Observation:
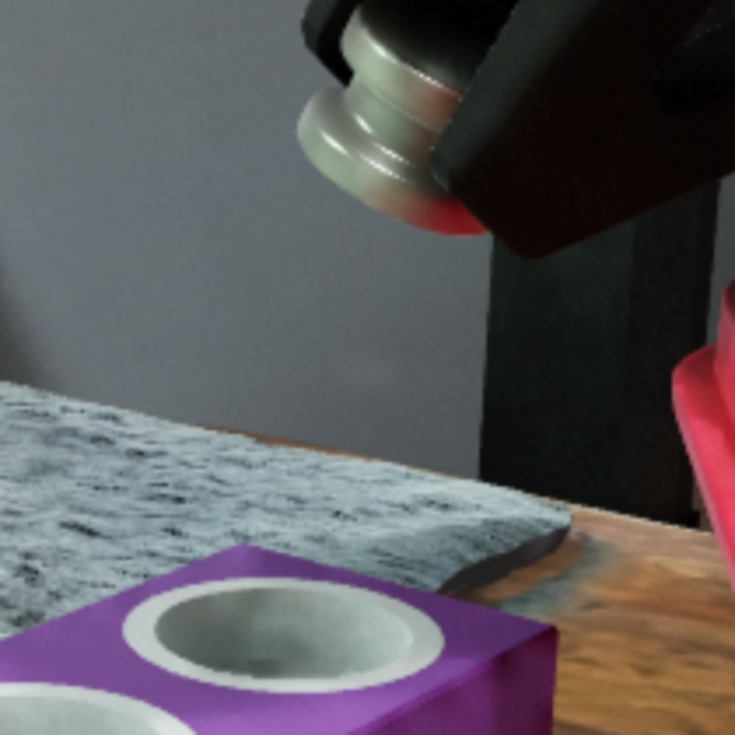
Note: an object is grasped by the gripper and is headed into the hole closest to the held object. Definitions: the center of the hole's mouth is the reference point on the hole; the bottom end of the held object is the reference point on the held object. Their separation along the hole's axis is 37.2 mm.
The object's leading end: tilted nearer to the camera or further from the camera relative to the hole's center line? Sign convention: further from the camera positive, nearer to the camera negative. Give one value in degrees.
11
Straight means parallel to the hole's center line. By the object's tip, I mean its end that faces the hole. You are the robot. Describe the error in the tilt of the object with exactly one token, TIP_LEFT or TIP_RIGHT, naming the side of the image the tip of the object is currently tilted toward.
TIP_LEFT
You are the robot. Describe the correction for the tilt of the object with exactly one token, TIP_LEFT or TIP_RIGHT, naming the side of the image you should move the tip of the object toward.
TIP_RIGHT
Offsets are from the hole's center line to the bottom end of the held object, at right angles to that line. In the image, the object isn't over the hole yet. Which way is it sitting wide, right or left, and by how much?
Right, 7.2 mm
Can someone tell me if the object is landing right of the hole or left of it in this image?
It's landing right of it.
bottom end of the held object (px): (394, 177)
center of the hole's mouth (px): (282, 631)
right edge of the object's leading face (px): (494, 221)
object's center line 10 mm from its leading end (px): (454, 64)
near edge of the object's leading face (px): (386, 216)
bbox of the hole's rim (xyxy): [154, 588, 412, 679]
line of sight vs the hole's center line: 69 degrees
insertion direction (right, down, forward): [-0.01, 0.95, 0.30]
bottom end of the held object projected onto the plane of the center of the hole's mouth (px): (372, 633)
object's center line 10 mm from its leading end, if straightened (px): (401, 45)
